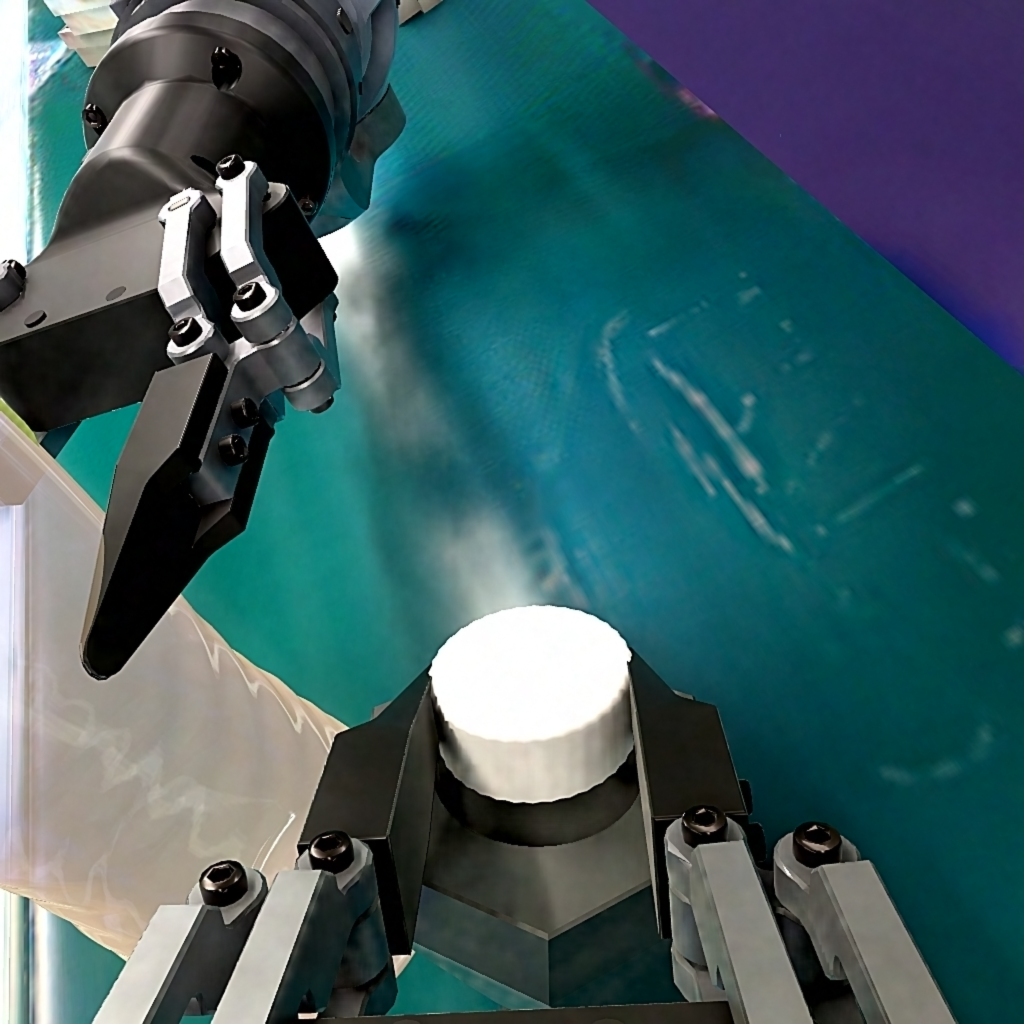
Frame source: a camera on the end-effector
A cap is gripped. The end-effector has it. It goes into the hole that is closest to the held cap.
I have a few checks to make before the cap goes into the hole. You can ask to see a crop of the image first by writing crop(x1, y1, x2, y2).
crop(350, 590, 730, 970)
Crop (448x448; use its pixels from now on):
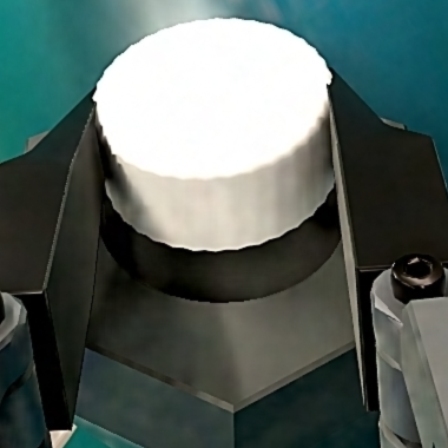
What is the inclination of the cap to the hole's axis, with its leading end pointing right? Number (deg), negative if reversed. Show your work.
Leading end at [221, 162]
10 mm back along its center line: [214, 114]
If it were straight, that would be at [220, 112]
The difference has a component of 5.4 px left
At about 6.57 px/mm, that's 5.4 / 6.57 = 0.8 mm
Its rear end leans asin(0.8 / 10) = 5° that way, so its leading end points right
Final answer: 5
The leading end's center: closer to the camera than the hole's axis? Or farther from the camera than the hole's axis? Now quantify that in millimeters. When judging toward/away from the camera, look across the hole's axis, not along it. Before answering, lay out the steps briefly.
Leading end at [221, 162], hole at [221, 207]
Gap along the axis ≈ 7.5 mm
Pushed straight in, it lands at [221, 198]
Its miss has a component of 8.4 px farther from the camera
Scale that way ≈ 4.42 px/mm
Offset = 8.4 / 4.42 = 1.9 mm
Final answer: Farther, 1.9 mm
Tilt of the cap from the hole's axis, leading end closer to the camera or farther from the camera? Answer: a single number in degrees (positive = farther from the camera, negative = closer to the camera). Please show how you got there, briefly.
Leading end at [221, 162]
10 mm back along its center line: [214, 114]
If it were straight, that would be at [220, 112]
The difference has a component of 1.3 px closer to the camera
At about 4.18 px/mm, that's 1.3 / 4.18 = 0.3 mm
Its rear end leans asin(0.3 / 10) = 2° that way, so its leading end points farther from the camera
Final answer: 2
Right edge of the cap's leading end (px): [339, 153]
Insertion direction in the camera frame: [0.03, 0.87, 0.49]
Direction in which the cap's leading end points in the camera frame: [0.11, 0.85, 0.51]
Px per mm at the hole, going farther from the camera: 4.5
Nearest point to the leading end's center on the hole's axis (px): [220, 171]
